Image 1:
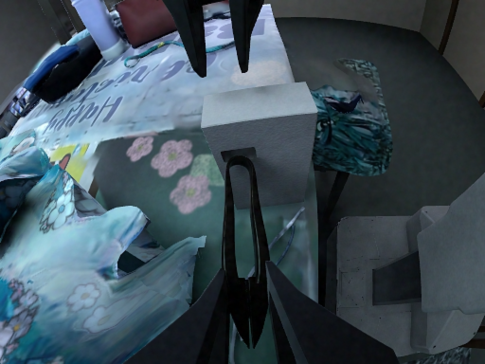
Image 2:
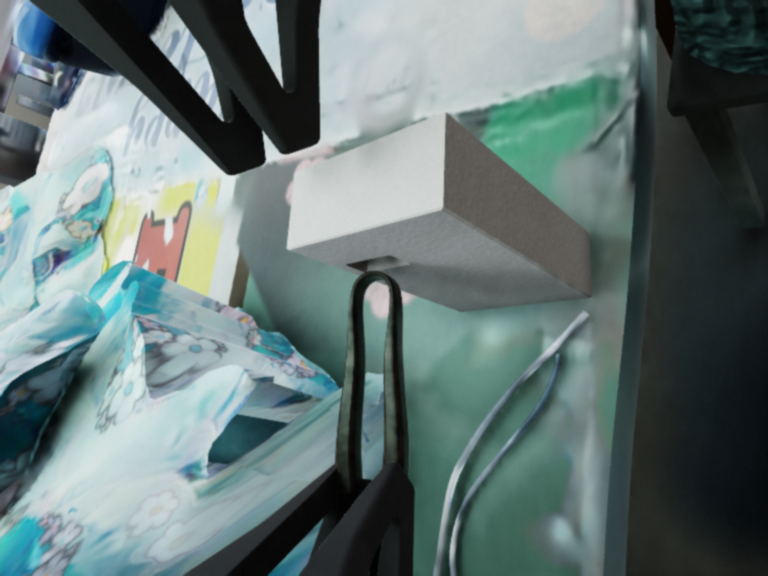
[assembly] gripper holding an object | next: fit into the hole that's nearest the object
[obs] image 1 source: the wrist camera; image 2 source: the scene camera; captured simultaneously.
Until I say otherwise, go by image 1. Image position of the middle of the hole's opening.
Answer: (238, 155)
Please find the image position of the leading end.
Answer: (238, 159)
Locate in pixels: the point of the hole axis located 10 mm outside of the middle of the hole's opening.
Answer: (239, 168)
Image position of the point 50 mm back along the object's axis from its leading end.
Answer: (244, 240)
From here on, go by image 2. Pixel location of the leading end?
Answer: (376, 272)
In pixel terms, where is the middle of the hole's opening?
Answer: (377, 264)
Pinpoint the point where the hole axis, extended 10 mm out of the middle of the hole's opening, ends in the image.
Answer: (375, 291)
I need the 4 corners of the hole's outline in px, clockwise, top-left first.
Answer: (344, 264), (390, 254), (411, 264), (366, 272)
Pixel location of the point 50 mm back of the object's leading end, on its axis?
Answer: (373, 419)
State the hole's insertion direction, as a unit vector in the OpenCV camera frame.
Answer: [0.05, -0.97, 0.25]
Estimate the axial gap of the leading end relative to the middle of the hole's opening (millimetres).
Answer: 3.0 mm
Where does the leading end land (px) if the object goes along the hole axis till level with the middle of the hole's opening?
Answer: (377, 264)
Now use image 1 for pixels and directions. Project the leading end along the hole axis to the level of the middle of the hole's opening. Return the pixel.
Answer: (238, 155)
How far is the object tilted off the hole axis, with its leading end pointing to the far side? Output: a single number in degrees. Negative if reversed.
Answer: -3
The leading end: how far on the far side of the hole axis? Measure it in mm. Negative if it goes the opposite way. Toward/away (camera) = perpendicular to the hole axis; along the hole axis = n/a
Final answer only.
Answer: 0.1
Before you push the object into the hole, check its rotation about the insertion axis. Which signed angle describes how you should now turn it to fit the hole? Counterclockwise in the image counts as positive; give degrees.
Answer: +18°
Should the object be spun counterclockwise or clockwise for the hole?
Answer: Counterclockwise
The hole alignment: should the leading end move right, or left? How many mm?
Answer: right, 0.2 mm
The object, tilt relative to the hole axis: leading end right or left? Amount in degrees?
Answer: left, 1°
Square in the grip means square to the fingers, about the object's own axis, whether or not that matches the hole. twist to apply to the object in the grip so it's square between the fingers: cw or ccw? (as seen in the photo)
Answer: ccw
